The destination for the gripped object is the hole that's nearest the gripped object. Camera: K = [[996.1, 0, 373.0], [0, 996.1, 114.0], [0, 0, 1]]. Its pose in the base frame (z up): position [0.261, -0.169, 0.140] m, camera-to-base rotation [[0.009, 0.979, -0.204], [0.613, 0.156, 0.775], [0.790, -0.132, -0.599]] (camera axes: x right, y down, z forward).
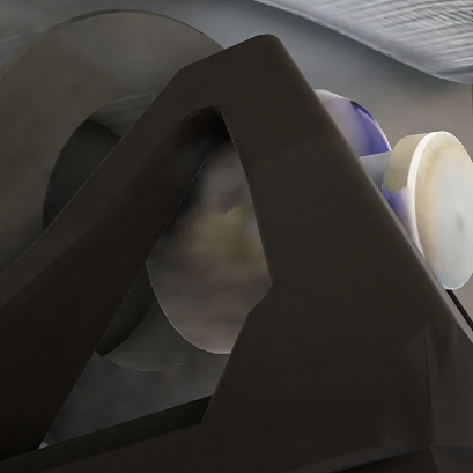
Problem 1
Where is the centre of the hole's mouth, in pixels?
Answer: [159, 229]
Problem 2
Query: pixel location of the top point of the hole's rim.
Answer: [149, 94]
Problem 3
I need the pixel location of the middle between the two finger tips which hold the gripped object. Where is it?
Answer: [296, 144]
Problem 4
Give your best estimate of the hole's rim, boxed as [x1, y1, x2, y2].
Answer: [41, 94, 254, 370]
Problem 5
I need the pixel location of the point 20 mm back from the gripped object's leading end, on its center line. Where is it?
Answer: [355, 219]
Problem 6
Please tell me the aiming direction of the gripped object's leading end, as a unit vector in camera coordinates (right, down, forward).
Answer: [-0.87, 0.11, 0.48]
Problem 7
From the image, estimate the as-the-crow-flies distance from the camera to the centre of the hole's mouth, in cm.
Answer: 14.1 cm
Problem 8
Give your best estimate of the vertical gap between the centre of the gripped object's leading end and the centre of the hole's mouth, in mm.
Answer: 11
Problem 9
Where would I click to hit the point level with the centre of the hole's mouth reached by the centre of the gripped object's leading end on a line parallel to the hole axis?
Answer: [171, 232]
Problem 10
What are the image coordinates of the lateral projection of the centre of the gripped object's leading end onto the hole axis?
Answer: [214, 224]
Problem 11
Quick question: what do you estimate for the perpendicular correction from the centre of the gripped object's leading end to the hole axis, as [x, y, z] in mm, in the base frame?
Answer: [-0.2, -2.2, 0.0]
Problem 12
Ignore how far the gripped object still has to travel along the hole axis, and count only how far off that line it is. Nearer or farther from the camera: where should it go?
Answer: nearer
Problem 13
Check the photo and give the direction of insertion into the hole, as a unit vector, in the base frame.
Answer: [0.00, 0.00, -1.00]
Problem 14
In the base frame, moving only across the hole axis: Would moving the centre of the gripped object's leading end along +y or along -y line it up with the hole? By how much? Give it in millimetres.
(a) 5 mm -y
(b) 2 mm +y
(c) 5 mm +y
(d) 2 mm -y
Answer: d
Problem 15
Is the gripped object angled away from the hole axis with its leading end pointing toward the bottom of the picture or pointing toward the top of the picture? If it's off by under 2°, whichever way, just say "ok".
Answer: ok
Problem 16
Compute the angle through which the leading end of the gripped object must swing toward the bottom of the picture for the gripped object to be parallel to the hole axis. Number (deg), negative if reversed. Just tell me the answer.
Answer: 1
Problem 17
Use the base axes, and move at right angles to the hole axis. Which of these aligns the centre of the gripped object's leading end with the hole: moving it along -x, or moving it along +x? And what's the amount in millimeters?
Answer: 0 mm
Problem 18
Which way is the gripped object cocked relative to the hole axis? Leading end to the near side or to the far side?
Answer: Near side
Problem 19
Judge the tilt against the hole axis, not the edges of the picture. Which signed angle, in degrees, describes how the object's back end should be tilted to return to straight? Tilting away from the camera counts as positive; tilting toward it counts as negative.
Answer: -8°
